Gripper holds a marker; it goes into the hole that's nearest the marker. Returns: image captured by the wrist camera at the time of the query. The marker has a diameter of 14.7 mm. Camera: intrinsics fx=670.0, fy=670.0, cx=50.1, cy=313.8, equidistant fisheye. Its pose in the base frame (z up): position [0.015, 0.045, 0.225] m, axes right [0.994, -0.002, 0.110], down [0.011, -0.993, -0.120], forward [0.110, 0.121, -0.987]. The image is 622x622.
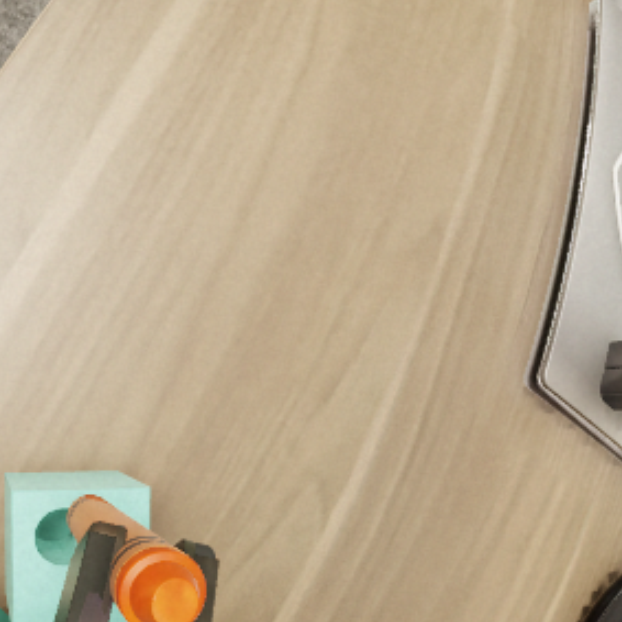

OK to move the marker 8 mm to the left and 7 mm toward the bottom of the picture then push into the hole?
Not yet. Swing the marker's tail end 3 deg to the right and 4 deg toward the bottom of the picture, pivoting on its leading end. Then make that move, and slide it straight in.
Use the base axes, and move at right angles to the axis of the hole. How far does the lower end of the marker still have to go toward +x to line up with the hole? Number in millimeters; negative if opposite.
-8
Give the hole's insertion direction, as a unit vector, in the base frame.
[0.00, 0.00, -1.00]
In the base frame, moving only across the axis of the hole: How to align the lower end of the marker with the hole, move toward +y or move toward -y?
-y
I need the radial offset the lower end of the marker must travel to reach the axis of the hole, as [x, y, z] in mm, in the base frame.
[-7.7, -7.0, 0.0]
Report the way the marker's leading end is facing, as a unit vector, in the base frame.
[0.06, -0.06, -1.00]
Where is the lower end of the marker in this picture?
(89, 516)
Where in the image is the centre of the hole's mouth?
(64, 537)
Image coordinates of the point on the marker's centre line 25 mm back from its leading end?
(99, 526)
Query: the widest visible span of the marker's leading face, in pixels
45
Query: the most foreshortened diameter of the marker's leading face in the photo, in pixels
44
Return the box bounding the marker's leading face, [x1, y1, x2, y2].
[66, 494, 112, 538]
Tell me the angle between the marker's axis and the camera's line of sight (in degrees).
9
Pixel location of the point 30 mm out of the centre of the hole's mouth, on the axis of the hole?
(78, 559)
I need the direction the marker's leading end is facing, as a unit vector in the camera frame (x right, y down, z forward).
[-0.05, 0.18, 0.98]
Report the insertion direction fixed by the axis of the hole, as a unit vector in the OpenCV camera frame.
[-0.11, 0.12, 0.99]
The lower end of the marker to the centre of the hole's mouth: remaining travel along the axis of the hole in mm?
Hard to tell when looking along the axis: probably 0 to 15 mm. A look from the side would help.
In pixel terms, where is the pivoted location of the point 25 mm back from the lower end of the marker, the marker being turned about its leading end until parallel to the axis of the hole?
(104, 532)
